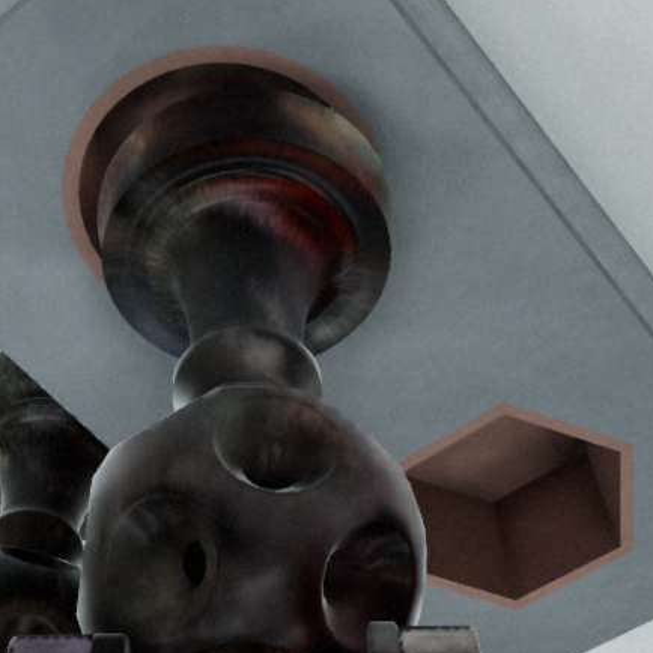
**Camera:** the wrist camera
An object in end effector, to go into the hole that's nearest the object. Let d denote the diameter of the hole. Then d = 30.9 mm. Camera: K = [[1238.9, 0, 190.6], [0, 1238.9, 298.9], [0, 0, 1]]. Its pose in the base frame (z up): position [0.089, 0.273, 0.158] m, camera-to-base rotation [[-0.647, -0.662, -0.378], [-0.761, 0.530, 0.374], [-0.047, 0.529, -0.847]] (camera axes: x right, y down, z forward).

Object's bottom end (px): (244, 212)
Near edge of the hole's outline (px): (226, 62)
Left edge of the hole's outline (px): (78, 193)
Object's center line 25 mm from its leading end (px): (249, 371)
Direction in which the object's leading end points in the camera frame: [0.02, -0.62, 0.79]
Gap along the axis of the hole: 4.2 mm
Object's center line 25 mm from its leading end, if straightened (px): (241, 347)
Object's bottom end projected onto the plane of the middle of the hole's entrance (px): (244, 193)

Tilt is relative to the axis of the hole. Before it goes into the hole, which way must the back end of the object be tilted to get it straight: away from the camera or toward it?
The back end must be tilted 6.0° toward the camera.

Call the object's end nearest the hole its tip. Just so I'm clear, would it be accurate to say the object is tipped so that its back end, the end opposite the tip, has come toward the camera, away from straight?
No

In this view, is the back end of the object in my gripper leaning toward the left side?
No

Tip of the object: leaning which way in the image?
Left

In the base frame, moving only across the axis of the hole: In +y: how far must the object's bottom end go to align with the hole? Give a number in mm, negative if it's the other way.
2.3

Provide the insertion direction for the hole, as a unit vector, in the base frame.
[0.00, 0.00, -1.00]

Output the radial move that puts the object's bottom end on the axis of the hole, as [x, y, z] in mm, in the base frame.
[1.0, 2.3, 0.0]

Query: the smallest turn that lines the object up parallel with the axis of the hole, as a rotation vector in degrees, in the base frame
[3, 6, 0]

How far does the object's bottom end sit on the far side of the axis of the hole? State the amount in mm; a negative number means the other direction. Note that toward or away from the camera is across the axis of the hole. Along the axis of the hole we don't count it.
-0.8

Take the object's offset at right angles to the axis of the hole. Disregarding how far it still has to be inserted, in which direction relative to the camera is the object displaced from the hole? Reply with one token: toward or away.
toward
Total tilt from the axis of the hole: 6.3°
